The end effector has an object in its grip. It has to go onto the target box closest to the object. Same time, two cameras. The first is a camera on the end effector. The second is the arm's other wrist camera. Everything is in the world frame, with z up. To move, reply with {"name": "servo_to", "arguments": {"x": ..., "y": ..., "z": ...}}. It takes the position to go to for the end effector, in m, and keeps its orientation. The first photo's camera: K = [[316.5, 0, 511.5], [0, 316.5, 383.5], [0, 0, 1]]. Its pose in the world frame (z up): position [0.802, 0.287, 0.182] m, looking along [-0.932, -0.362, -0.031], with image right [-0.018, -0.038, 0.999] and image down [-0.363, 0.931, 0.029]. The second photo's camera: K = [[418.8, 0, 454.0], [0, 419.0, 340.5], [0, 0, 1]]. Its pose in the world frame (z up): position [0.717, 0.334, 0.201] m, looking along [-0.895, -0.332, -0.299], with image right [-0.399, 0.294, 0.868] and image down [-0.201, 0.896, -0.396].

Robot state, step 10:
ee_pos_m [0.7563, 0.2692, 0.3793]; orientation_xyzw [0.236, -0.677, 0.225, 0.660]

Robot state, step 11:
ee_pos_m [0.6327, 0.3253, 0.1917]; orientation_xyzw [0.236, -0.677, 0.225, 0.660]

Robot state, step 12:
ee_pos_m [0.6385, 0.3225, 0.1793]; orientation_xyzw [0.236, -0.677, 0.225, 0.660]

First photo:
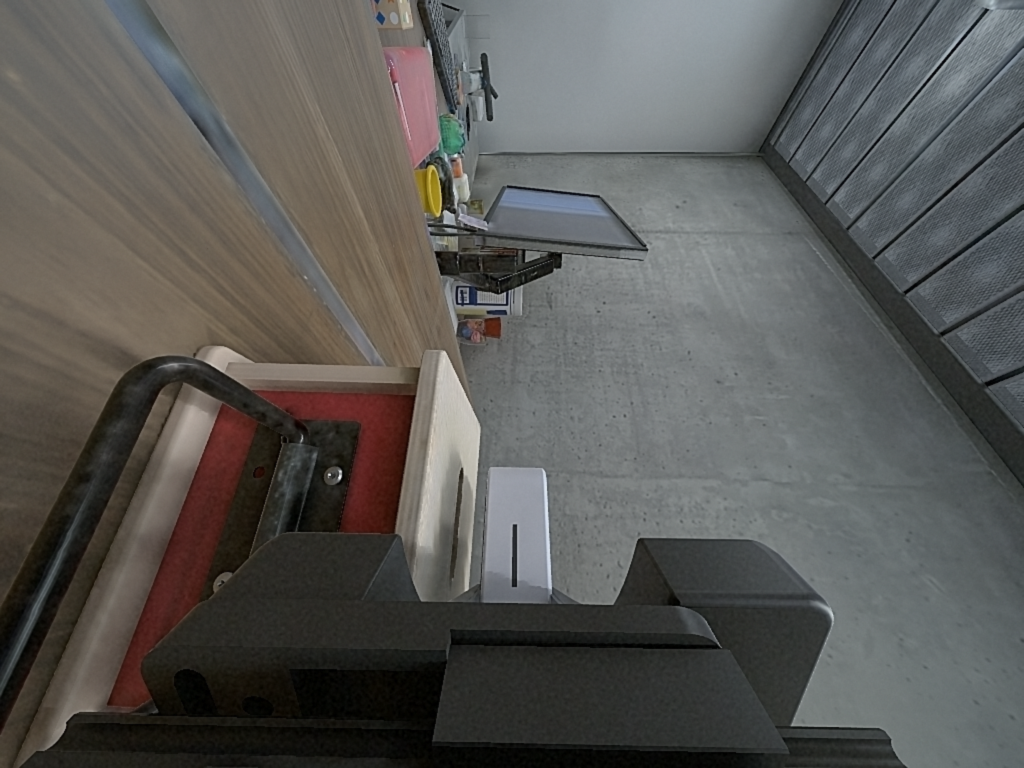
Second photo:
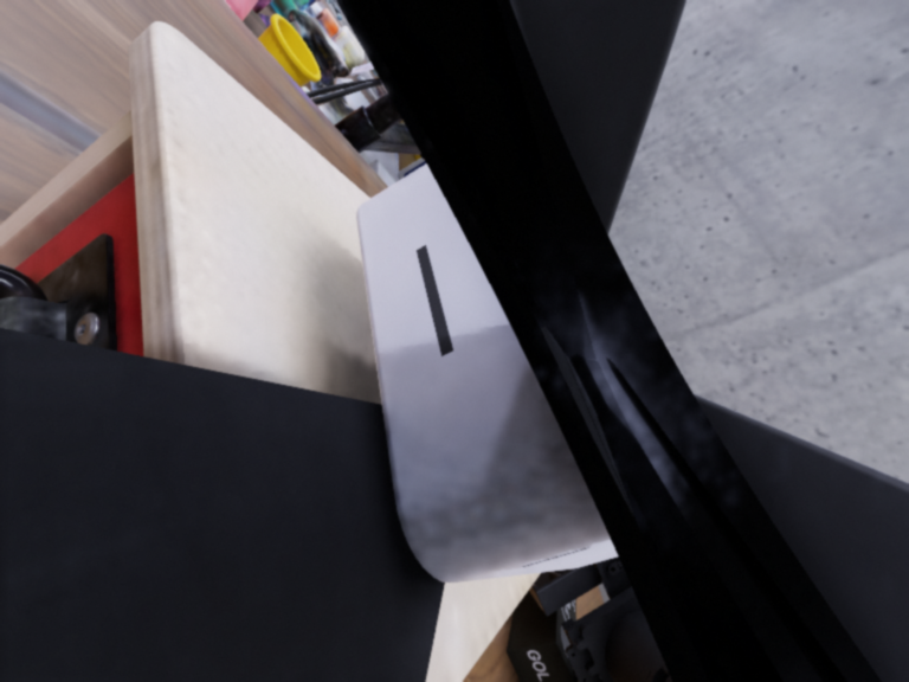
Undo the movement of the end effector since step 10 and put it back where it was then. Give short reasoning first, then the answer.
Now at [0.6385, 0.3225, 0.1793]
Move by [0.1178, -0.0533, 0.2000]
x: 0.6385 + 0.1178 = 0.7563
y: 0.3225 - 0.0533 = 0.2692
z: 0.1793 + 0.2000 = 0.3793
So: {"name": "servo_to", "arguments": {"x": 0.7563, "y": 0.2692, "z": 0.3793}}
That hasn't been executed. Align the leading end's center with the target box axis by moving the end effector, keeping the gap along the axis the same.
{"name": "servo_to", "arguments": {"x": 0.6286, "y": 0.3021, "z": 0.1793}}
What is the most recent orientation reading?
[0.236, -0.677, 0.225, 0.660]
